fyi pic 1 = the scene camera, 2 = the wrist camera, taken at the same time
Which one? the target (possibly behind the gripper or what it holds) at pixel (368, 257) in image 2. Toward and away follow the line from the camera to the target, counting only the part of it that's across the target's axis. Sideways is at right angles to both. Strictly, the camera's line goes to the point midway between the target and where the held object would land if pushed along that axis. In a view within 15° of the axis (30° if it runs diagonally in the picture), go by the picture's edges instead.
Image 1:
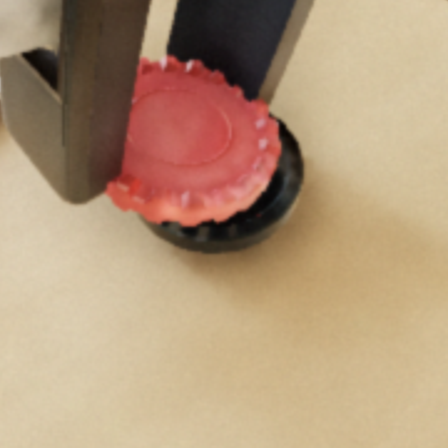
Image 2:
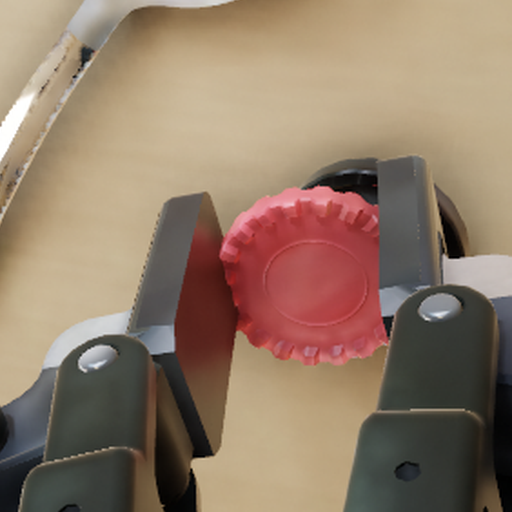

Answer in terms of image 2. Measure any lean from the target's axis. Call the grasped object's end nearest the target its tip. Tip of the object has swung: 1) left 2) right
1
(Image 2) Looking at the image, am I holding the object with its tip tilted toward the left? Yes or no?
Yes
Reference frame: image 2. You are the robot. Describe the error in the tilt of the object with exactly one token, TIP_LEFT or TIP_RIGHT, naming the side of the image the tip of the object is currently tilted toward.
TIP_LEFT
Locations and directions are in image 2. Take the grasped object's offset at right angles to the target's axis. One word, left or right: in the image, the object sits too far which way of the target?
left
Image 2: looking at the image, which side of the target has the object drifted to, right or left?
left
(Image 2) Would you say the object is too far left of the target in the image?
Yes
